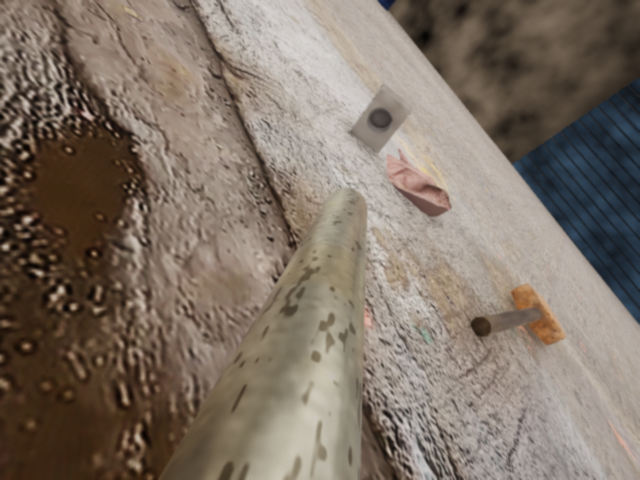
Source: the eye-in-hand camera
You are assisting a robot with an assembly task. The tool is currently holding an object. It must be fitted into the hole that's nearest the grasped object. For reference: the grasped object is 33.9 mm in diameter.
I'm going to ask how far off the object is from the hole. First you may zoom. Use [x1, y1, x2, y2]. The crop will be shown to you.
[210, 50, 540, 380]
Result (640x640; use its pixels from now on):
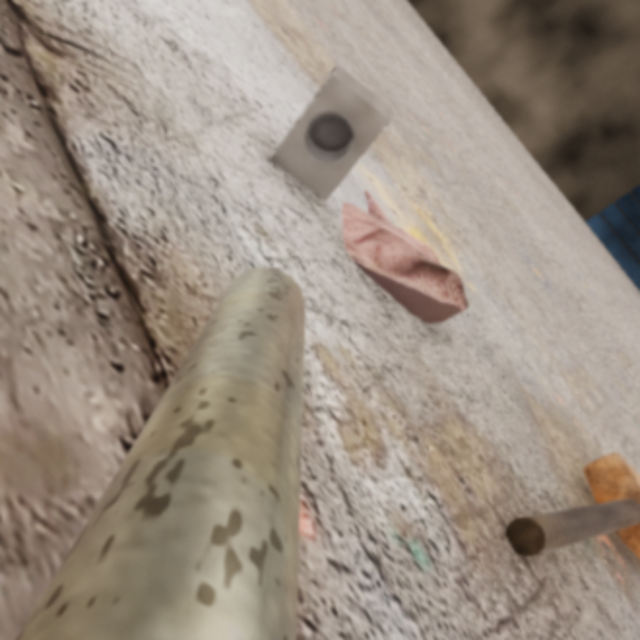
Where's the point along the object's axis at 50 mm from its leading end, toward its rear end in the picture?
(254, 340)
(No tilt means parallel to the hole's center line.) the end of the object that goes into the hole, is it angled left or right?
left
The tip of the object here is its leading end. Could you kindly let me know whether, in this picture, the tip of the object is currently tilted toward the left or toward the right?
The tip is tilted toward the left.
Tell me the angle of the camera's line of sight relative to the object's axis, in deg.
13°
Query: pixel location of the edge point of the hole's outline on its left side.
(304, 136)
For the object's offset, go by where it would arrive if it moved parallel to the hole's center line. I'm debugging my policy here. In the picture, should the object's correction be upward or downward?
Upward
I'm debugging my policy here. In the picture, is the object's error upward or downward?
Downward
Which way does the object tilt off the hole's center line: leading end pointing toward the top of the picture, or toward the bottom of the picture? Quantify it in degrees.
Down, 15°
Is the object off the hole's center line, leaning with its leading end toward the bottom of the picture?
Yes
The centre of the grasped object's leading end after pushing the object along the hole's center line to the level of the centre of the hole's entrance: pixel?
(321, 143)
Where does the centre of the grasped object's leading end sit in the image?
(263, 308)
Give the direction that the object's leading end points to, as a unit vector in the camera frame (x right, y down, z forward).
[0.14, -0.31, 0.94]
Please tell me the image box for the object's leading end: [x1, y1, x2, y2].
[222, 266, 305, 347]
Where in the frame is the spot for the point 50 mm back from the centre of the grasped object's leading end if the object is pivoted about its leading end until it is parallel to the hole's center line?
(240, 373)
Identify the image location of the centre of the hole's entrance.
(328, 138)
